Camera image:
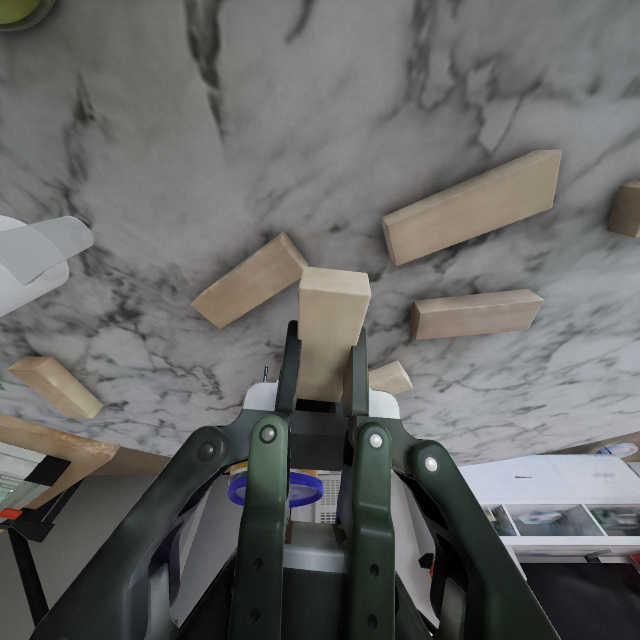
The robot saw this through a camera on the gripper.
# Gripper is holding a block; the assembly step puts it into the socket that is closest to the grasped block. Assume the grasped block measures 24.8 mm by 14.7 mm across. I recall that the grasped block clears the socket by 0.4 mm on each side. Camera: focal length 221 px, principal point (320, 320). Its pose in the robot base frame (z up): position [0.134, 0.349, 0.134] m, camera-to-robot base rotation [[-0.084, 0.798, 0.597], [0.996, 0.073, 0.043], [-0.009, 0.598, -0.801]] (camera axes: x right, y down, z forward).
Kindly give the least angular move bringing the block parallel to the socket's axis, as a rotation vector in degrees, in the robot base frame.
[0, -6, -1]

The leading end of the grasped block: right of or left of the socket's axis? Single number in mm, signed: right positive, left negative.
2

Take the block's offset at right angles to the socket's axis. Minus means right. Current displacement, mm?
-2 mm

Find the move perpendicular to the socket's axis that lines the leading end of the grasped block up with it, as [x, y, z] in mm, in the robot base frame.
[-0.1, -2.1, 2.6]

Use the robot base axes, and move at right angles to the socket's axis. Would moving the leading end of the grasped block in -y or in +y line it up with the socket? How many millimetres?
-y, 2 mm

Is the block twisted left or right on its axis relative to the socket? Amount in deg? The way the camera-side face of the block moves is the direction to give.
left, 2.4°

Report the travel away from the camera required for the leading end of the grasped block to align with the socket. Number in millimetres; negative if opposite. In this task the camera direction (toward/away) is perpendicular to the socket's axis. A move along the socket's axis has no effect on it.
-3

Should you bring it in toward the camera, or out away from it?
In toward the camera

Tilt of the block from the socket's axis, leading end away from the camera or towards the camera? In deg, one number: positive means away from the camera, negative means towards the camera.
5.8

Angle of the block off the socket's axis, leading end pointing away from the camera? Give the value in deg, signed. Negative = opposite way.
5.8

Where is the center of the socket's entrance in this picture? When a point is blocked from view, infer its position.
(314, 399)

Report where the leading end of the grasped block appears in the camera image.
(318, 389)

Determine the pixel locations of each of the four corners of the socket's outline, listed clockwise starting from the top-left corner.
(293, 386), (334, 390), (335, 413), (290, 410)

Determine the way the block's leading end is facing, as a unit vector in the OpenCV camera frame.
[-0.08, 0.74, 0.67]

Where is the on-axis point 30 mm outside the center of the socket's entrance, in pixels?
(319, 365)

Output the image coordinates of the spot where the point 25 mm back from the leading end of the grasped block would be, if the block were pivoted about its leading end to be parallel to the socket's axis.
(323, 360)

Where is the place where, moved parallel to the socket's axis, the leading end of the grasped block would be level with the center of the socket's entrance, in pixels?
(317, 396)
